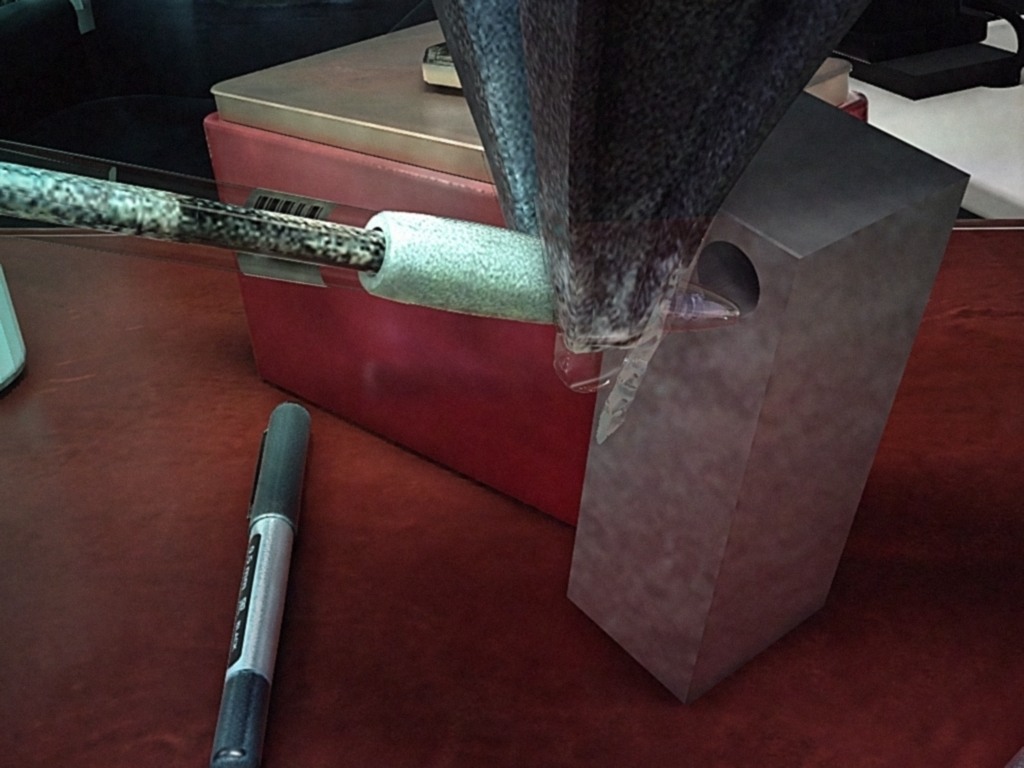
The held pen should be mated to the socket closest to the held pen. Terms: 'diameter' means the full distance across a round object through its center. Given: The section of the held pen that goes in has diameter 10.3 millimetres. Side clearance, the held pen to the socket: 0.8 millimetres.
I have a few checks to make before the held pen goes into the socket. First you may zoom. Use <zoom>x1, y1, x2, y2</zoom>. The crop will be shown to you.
<zoom>670, 180, 880, 390</zoom>
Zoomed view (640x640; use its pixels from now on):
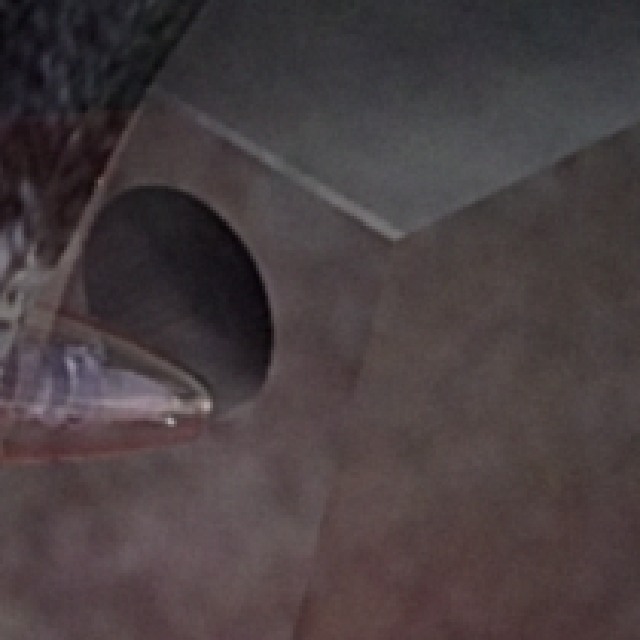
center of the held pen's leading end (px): [194, 408]
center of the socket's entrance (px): [176, 304]
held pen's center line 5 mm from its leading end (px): [111, 393]
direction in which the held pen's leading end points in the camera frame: [0.84, 0.10, 0.53]
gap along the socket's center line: 6.9 mm
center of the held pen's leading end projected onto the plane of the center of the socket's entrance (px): [293, 358]
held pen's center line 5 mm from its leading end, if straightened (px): [120, 445]
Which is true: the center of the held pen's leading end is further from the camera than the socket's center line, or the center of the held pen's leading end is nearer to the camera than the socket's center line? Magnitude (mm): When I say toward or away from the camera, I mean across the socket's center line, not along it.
nearer, 5.5 mm
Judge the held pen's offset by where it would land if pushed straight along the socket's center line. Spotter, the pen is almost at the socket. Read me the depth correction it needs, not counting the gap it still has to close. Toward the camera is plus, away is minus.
-5.5 mm
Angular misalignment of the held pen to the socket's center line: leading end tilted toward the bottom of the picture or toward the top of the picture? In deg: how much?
down, 27°
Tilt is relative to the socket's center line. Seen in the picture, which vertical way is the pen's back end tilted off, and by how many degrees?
Up, 27°
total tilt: 27°
